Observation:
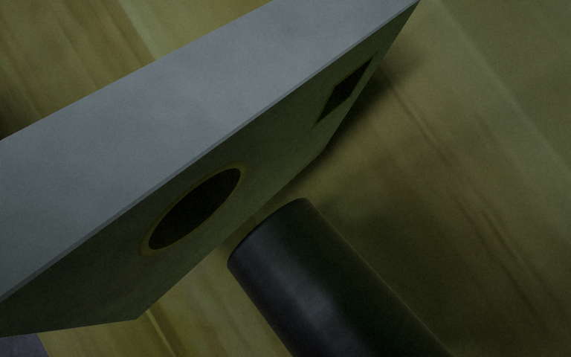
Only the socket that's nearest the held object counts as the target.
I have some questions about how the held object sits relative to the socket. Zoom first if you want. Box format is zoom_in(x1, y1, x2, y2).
zoom_in(100, 37, 420, 357)
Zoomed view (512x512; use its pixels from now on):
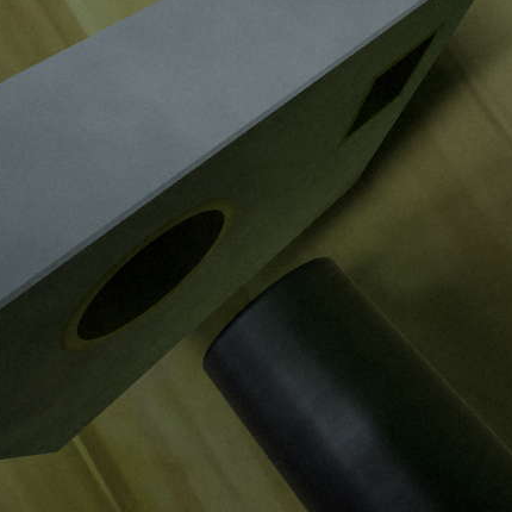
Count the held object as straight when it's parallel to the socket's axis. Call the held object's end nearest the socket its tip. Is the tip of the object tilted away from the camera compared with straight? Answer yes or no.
yes
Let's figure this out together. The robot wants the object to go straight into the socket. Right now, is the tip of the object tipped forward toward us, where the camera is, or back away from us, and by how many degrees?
Back away from us, 9.3 degrees.
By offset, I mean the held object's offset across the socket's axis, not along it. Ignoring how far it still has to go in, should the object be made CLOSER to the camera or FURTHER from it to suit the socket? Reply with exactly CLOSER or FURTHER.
CLOSER
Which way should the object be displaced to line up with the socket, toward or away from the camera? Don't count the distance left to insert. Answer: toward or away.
toward
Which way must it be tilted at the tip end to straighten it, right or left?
left
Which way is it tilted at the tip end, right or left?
right
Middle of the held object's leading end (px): (269, 312)
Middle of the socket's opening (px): (157, 275)
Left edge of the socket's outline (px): (85, 340)
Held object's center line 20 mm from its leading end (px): (339, 396)
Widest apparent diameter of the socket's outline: 190 px
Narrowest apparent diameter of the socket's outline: 50 px
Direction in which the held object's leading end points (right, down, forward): [-0.64, -0.70, 0.32]
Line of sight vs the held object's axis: 77.0°
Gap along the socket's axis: 19 mm
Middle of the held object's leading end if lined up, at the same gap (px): (228, 350)
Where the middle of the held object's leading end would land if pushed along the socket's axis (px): (203, 244)
